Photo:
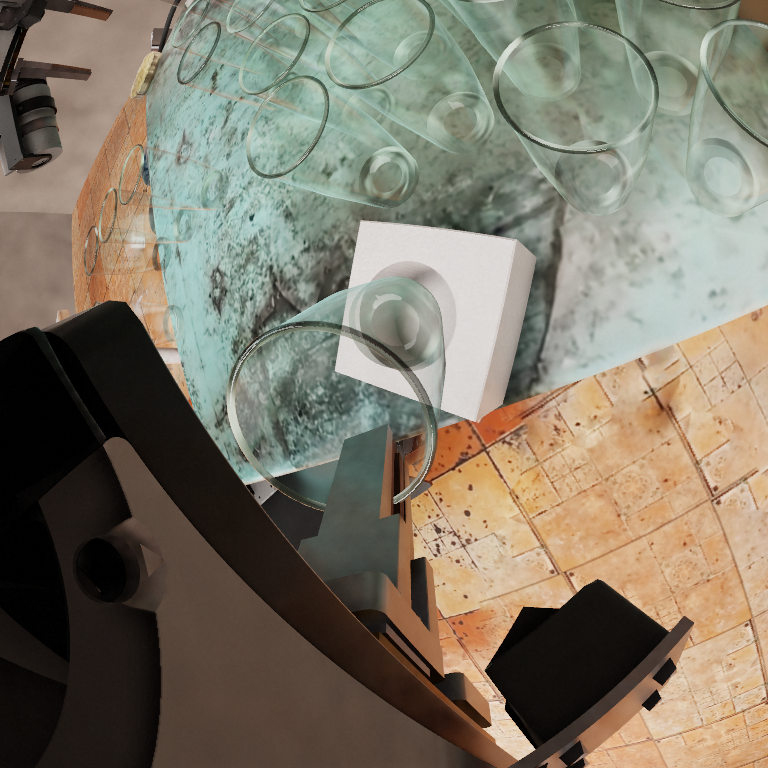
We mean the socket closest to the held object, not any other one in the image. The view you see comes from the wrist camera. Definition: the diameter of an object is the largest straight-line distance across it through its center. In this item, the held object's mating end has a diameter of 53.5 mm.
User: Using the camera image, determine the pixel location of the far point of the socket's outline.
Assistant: [359, 315]
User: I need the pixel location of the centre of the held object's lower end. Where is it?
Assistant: [397, 320]
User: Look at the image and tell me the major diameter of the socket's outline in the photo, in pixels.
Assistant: 111 px
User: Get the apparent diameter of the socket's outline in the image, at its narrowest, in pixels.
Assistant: 97 px
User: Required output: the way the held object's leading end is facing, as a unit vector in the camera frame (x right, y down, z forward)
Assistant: [0.22, -0.42, 0.88]
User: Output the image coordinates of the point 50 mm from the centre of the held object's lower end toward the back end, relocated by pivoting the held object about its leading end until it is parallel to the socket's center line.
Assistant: [333, 319]
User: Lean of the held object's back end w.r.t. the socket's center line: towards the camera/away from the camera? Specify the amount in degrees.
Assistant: towards, 20 degrees
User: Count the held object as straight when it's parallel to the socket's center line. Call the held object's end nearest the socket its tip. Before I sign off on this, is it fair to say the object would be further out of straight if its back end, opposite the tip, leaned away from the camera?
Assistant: No
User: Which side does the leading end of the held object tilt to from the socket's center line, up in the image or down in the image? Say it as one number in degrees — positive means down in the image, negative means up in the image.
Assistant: -16
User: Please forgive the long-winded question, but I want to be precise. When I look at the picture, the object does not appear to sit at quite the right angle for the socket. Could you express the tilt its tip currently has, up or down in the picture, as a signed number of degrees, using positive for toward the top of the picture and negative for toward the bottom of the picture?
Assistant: +16°
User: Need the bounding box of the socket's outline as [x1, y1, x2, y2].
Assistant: [359, 261, 456, 371]
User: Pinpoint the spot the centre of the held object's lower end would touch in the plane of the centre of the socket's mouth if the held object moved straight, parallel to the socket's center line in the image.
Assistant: [407, 320]
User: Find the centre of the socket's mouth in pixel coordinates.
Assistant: [404, 316]
